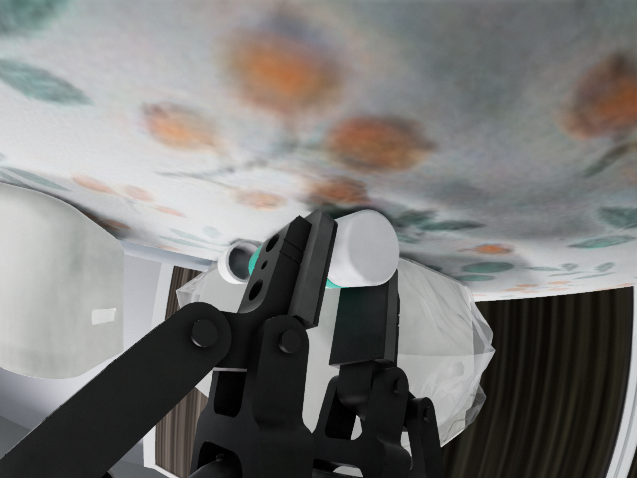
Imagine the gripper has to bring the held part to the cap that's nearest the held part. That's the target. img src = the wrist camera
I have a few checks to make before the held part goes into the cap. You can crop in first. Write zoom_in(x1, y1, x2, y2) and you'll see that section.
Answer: zoom_in(200, 200, 310, 310)
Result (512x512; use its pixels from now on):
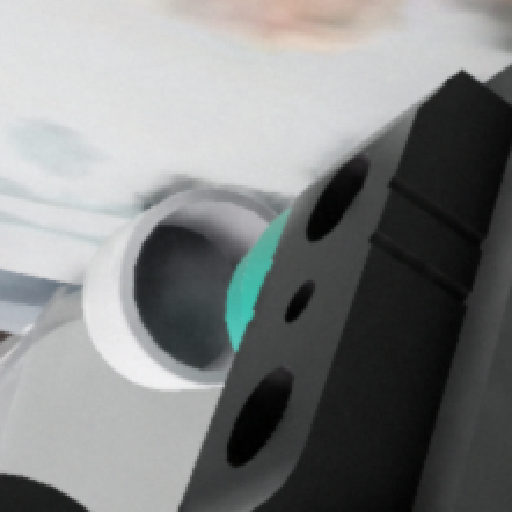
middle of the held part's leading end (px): [305, 313]
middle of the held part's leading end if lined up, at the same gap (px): [251, 274]
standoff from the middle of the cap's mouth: 14.4 mm
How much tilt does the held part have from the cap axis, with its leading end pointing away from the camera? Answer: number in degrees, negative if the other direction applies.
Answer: -5.1
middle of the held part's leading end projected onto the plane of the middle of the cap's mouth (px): [265, 322]
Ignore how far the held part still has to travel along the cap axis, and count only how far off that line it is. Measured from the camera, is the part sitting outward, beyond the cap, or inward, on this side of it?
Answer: Outward
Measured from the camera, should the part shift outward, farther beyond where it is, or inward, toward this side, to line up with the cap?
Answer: Inward
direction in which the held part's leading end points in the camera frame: [-0.57, 0.16, 0.81]
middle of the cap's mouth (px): [216, 285]
